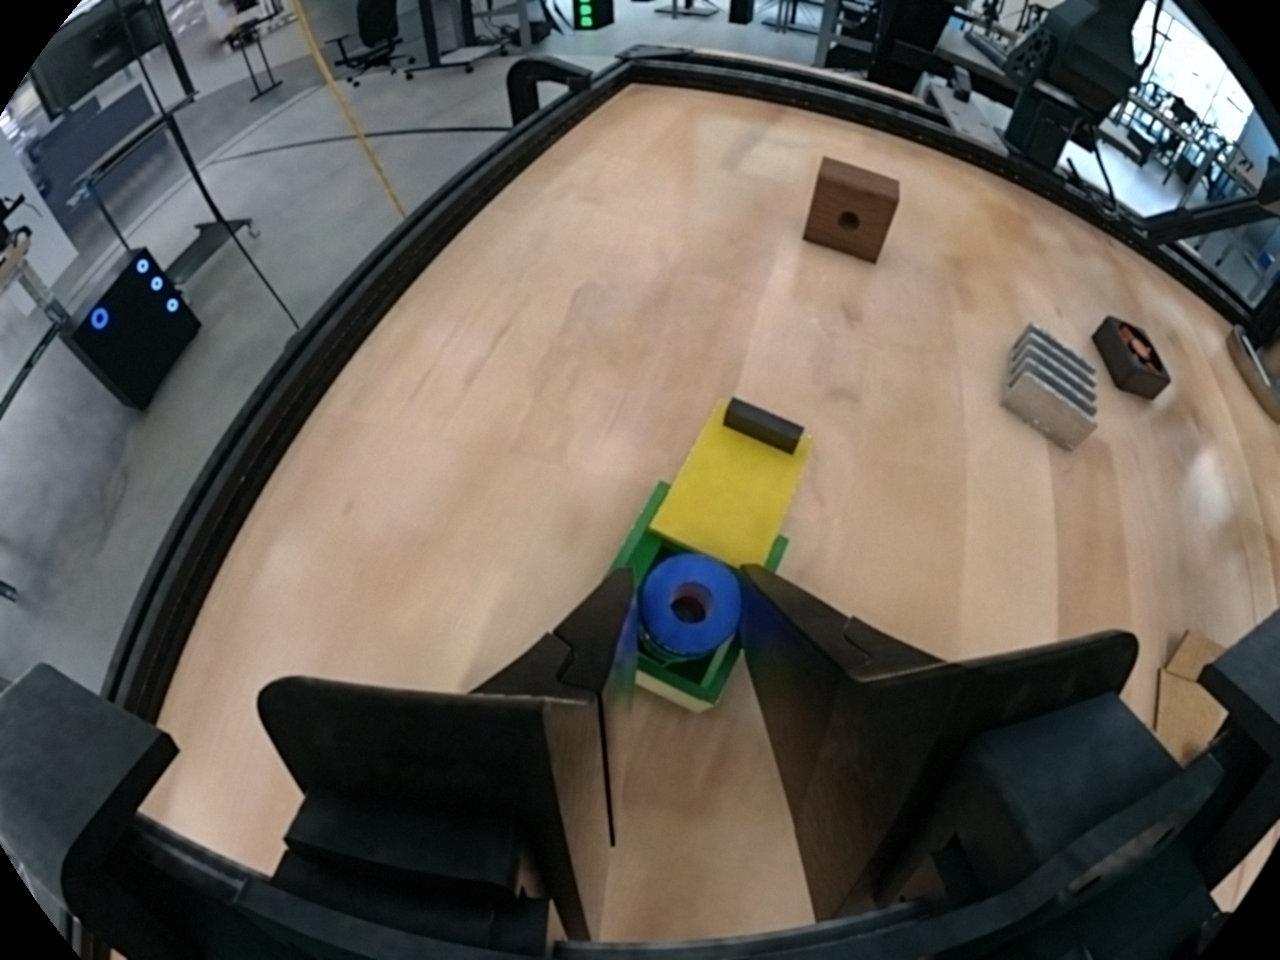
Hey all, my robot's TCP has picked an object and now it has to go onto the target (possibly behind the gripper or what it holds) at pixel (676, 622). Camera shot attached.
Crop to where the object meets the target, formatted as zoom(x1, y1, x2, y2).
zoom(620, 530, 800, 710)
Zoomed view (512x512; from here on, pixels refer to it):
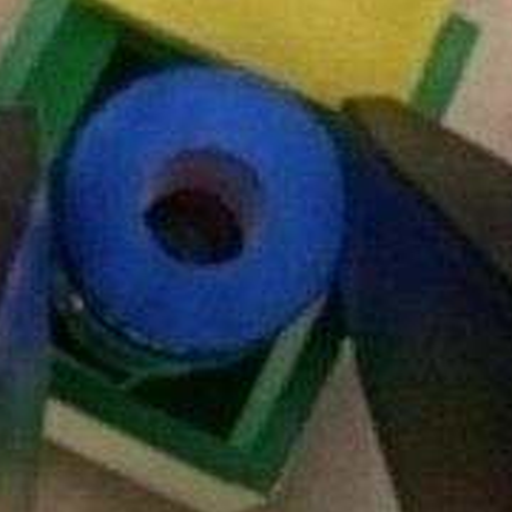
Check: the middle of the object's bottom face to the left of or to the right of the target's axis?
Right
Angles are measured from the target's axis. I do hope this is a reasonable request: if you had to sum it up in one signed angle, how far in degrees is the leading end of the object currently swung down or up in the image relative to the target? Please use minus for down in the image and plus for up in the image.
+4°
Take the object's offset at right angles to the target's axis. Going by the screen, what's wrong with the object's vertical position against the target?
It's low
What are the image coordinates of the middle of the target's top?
[159, 262]
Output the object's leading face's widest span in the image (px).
258 px
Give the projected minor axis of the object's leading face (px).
251 px
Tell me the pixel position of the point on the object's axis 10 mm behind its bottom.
[200, 217]
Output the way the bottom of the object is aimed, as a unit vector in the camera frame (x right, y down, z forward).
[0.02, 0.42, 0.91]
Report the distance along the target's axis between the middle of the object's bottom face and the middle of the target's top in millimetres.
Unclear from nearly end-on: probably 14 to 29 mm. A look from the side would settle it.
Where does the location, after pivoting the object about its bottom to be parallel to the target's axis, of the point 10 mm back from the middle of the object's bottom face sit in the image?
[201, 208]
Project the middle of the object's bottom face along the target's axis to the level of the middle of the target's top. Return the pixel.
[173, 286]
